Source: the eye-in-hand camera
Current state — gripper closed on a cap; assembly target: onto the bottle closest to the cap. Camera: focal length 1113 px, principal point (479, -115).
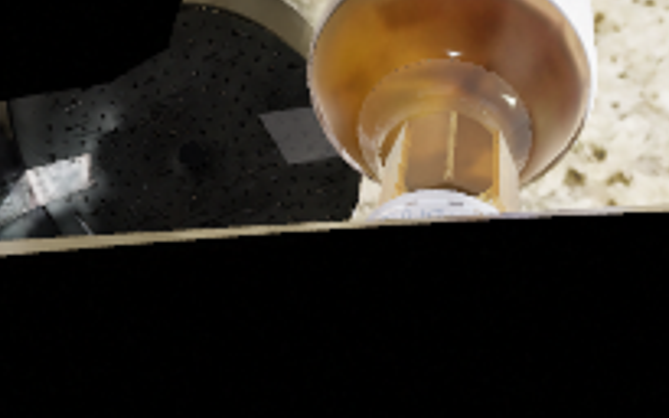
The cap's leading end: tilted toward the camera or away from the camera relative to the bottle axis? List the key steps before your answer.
If it were straight, the cap would be seen about 39° from end-on
It's seen about 34° from end-on
Its rear end leans 39 - 34 = 5° toward the camera, so its leading end points away from the camera
So: away
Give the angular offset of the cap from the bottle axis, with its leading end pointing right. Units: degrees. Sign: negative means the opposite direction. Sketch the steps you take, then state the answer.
Leading end at (438, 273)
10 mm back along its center line: (434, 311)
If it were straight, that would be at (434, 315)
The difference has a component of 0.6 px left
At about 6.43 px/mm, that's 0.6 / 6.43 = 0.1 mm
Its rear end leans asin(0.1 / 10) = 1° that way, so its leading end points right
So: 1
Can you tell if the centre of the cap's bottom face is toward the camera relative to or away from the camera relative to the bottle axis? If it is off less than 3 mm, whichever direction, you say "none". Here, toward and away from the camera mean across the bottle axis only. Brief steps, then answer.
Leading end at (438, 273), bottle at (445, 236)
Gap along the axis ≈ 15.5 mm
Pushed straight on, it lands at (444, 215)
Its miss has a component of 21.5 px toward the camera
Scale that way ≈ 4.73 px/mm
Offset = 21.5 / 4.73 = 4.5 mm
So: toward
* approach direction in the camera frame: [0.03, -0.33, 0.94]
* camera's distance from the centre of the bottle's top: 20.9 cm
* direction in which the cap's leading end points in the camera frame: [0.03, -0.26, 0.97]
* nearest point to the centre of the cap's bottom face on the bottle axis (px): (439, 295)
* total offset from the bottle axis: 4.6 mm
